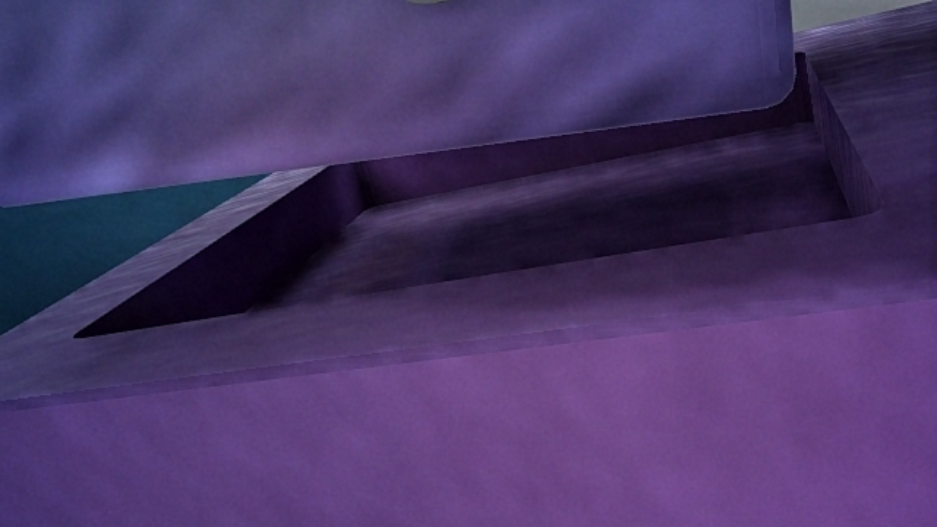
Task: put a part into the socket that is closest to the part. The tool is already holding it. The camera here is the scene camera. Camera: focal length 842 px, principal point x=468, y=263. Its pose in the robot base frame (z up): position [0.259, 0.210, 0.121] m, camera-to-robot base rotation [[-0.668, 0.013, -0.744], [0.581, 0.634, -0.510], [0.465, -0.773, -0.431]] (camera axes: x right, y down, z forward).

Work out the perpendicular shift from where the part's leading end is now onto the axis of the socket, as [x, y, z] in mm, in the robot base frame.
[-4.0, -0.1, 2.1]

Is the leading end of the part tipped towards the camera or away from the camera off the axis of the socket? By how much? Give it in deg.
3.2° towards

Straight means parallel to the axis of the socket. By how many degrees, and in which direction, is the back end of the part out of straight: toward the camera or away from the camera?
3.2°, away from the camera

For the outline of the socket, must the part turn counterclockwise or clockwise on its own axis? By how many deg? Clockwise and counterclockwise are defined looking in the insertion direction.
1.2° counterclockwise

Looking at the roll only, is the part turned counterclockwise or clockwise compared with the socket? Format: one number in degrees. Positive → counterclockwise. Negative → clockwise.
-1.2

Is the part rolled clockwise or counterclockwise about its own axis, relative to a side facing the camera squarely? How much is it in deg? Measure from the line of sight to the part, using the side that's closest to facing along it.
20.2° clockwise

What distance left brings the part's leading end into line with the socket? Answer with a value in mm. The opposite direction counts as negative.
-4

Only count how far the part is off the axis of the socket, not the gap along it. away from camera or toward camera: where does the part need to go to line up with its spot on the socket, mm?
away from camera, 2 mm

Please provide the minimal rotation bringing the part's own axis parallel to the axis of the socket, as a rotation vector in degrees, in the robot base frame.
[2, 5, 3]

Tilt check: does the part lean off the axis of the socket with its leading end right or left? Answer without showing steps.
Left

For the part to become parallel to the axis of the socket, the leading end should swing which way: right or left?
Right
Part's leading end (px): x=453, y=111
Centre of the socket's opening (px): x=501, y=168
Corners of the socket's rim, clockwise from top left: x=63, y=341, x=350, y=151, x=803, y=50, x=888, y=212
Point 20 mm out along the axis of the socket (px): x=458, y=4
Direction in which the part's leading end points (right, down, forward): [0.17, 0.95, 0.26]
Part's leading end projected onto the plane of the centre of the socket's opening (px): x=472, y=181
